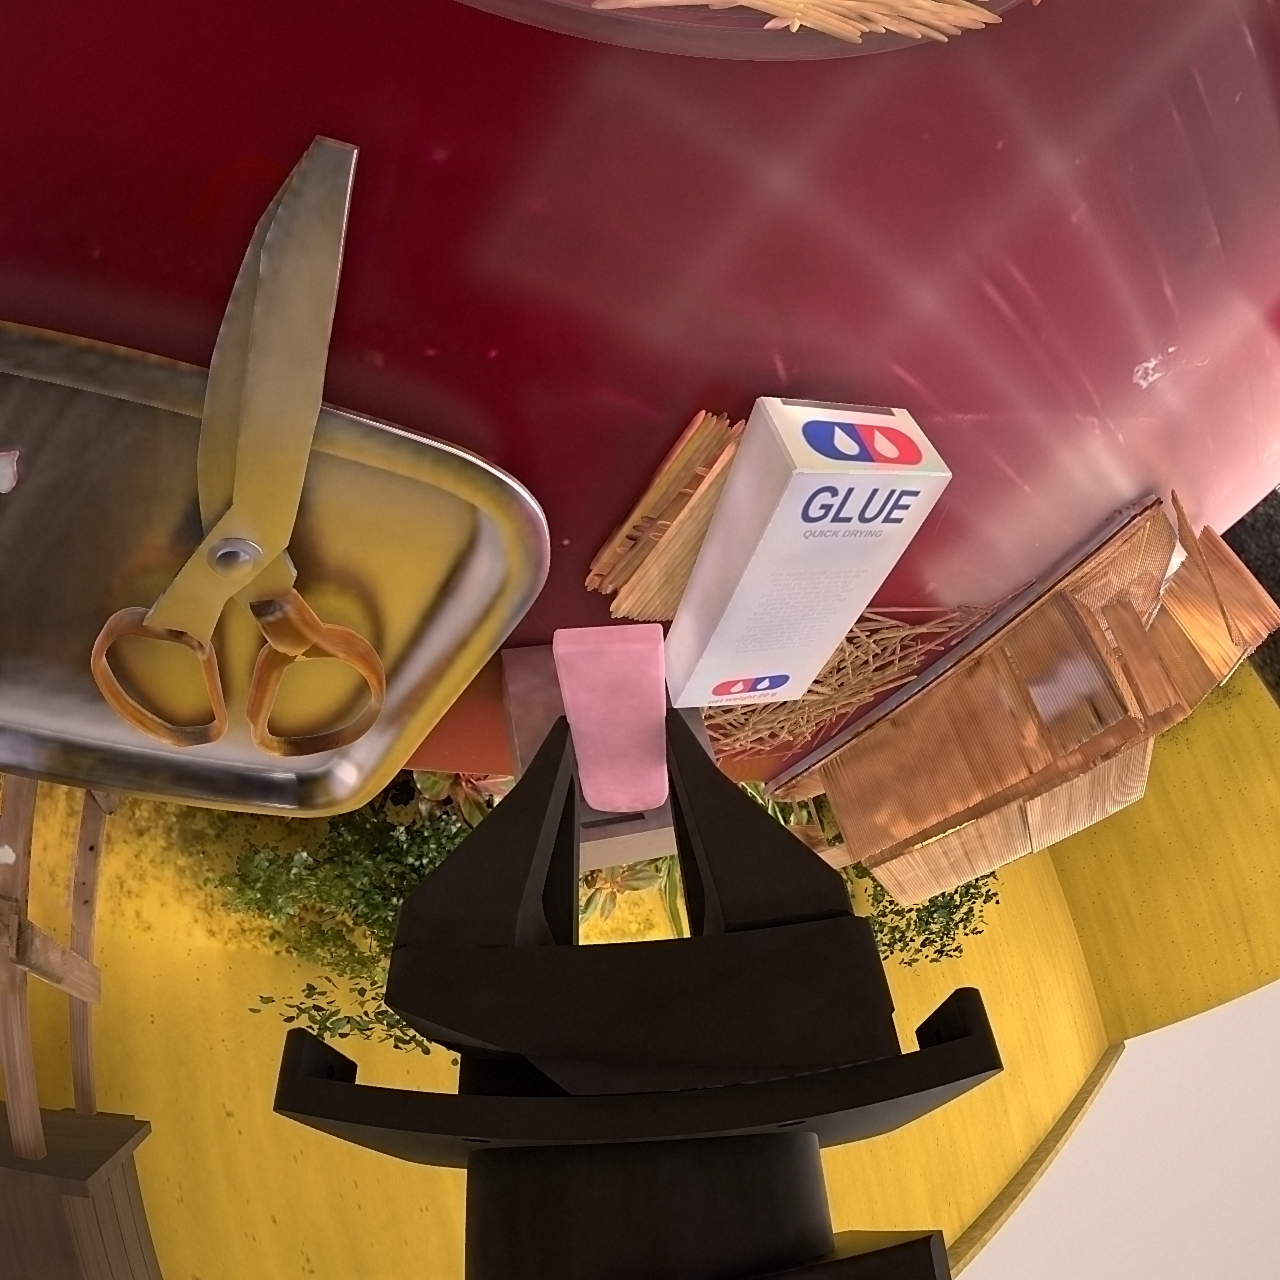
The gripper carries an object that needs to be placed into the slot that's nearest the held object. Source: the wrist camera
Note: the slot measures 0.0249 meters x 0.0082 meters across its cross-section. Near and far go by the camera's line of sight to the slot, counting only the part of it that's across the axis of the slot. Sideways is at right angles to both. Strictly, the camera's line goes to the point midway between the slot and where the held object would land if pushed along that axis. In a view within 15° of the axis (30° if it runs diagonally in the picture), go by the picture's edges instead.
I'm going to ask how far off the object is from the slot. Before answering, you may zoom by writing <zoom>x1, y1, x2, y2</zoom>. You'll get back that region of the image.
<zoom>510, 550, 860, 900</zoom>
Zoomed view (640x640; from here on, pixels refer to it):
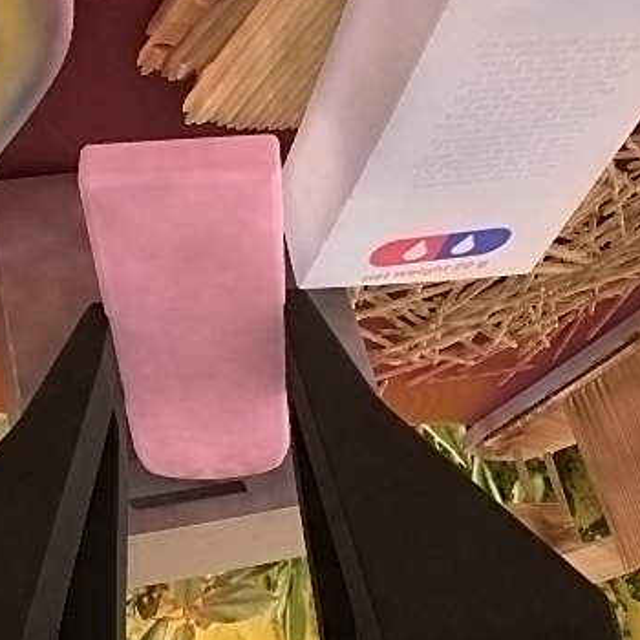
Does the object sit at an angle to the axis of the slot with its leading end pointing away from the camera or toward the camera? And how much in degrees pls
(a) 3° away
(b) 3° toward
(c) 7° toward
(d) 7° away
c
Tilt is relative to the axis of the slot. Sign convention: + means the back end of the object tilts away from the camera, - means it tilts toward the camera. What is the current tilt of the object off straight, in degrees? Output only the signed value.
+7
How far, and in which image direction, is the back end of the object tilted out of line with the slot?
17° to the left
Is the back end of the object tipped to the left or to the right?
left
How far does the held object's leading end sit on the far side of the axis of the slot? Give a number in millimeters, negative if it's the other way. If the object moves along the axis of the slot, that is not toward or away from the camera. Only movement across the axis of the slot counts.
1.3
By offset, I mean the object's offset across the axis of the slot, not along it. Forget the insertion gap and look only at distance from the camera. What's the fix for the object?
Move it toward the camera.
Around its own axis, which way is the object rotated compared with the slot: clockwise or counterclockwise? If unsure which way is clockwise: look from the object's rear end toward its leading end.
Clockwise
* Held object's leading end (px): [215, 464]
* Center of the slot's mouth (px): [200, 475]
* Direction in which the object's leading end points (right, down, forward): [0.05, 0.73, 0.68]
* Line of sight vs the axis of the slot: 20°
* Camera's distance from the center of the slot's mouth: 18.8 cm
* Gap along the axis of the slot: 4.2 mm
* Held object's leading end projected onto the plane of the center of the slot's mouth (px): [211, 472]
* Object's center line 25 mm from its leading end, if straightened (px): [243, 406]
